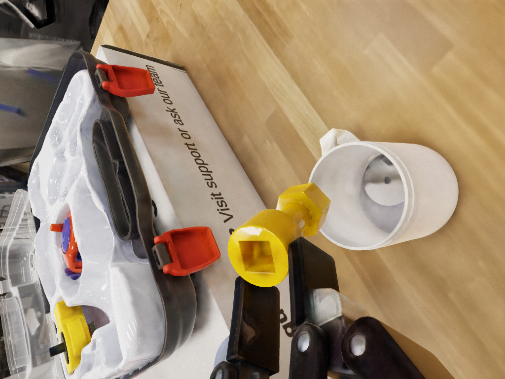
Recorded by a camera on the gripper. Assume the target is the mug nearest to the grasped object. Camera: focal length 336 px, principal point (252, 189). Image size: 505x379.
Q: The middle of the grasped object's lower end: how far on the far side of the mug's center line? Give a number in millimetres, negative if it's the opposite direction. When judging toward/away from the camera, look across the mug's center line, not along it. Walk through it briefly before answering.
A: Leading end at (307, 204), mug at (352, 196)
Gap along the axis ≈ 19.6 mm
Pushed straight in, it lands at (325, 202)
Its miss has a component of 26.8 px farther from the camera
Scale that way ≈ 1.48 px/mm
Offset = 26.8 / 1.48 = 18.1 mm
Answer: 18.1
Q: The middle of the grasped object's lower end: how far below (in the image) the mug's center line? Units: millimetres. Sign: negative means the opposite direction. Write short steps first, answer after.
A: Leading end at (307, 204), mug at (352, 196)
Gap along the axis ≈ 19.6 mm
Pushed straight in, it lands at (325, 202)
Its miss has a component of 4.8 px down in the image
Scale that way ≈ 1.66 px/mm
Offset = 4.8 / 1.66 = 2.9 mm
Answer: 2.9
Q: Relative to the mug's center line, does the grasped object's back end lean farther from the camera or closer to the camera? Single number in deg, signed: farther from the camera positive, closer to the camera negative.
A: -14
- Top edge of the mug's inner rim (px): (347, 145)
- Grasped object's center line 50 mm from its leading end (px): (273, 240)
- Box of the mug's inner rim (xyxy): [309, 145, 404, 247]
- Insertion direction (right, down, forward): [0.70, -0.02, 0.72]
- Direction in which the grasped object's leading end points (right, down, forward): [0.45, -0.29, 0.84]
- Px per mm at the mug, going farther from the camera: 1.6
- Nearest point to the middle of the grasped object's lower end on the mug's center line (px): (334, 197)
